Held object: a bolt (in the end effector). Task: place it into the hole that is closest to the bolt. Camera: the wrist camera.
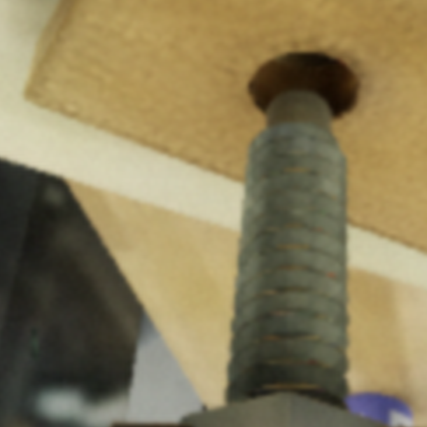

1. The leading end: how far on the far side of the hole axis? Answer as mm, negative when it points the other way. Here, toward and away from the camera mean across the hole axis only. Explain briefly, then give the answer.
Leading end at (299, 111), hole at (305, 90)
Gap along the axis ≈ 1.5 mm
Pushed straight in, it lands at (299, 101)
Its miss has a component of 10.5 px farther from the camera
Scale that way ≈ 5.72 px/mm
Offset = 10.5 / 5.72 = 1.8 mm
Answer: 1.8

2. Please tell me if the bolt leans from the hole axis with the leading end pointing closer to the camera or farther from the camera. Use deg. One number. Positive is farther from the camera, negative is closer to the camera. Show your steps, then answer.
Leading end at (299, 111)
30 mm back along its center line: (289, 335)
If it were straight, that would be at (286, 353)
The difference has a component of 16.1 px closer to the camera
At about 4.54 px/mm, that's 16.1 / 4.54 = 3.5 mm
Its back end leans asin(3.5 / 30) = 7° that way, so its leading end points farther from the camera
Answer: 7

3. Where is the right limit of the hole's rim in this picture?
(359, 93)

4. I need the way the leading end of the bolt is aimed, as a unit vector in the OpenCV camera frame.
[0.04, -0.75, 0.66]

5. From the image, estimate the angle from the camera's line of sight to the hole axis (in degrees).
49 degrees
